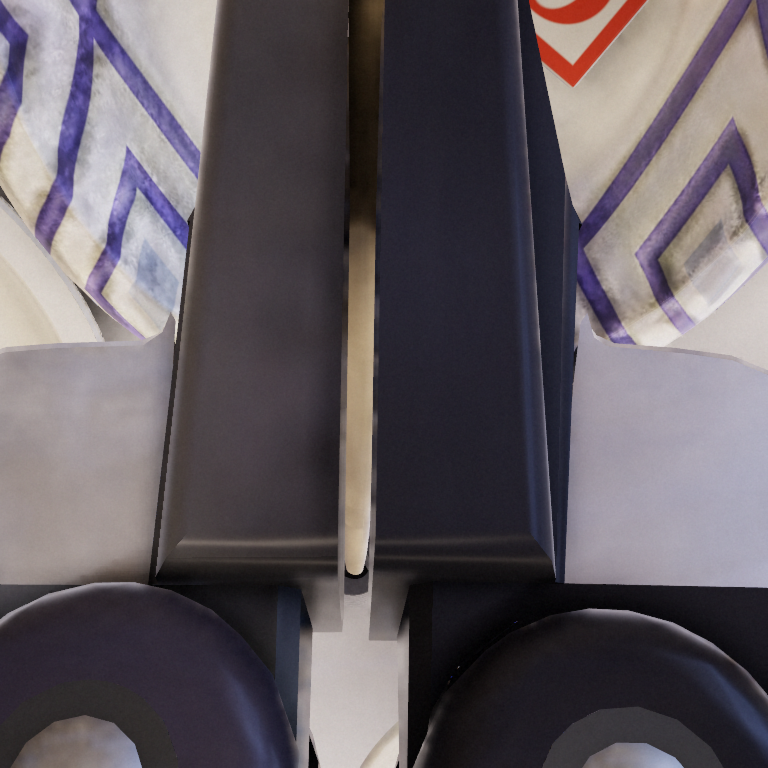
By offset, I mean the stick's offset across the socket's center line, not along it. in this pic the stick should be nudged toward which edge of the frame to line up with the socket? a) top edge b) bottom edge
a
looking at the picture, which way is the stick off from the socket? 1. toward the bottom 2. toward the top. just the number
1
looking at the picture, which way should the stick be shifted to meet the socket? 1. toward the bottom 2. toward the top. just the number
2
